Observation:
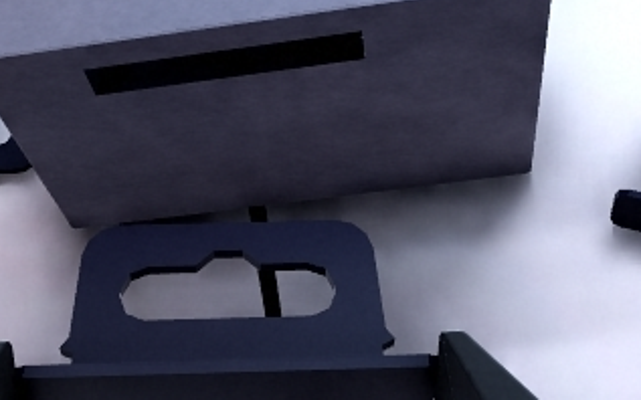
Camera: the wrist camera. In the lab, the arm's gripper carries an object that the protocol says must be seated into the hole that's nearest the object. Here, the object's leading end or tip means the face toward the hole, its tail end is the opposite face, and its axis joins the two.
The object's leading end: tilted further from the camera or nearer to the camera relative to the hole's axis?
further

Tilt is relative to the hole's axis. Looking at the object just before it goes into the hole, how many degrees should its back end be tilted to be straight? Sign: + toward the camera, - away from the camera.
-7°

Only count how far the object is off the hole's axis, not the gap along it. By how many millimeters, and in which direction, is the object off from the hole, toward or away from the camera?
3.1 mm away from the camera

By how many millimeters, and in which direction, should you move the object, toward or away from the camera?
3.1 mm toward the camera

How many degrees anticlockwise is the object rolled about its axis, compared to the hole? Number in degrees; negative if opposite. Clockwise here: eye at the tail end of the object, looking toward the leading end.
-10

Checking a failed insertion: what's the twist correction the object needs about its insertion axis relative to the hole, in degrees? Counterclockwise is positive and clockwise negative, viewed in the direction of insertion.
10°

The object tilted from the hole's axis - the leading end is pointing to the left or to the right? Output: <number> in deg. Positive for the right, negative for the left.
1
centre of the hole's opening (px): (224, 64)
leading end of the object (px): (228, 226)
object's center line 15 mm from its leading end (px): (228, 321)
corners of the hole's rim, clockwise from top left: (83, 69), (361, 31), (365, 58), (95, 95)
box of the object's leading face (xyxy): [97, 219, 357, 233]
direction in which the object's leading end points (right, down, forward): [-0.03, -0.63, 0.78]
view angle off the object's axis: 54°
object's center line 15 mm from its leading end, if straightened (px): (229, 327)
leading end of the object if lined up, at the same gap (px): (226, 215)
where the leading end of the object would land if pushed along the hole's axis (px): (225, 76)
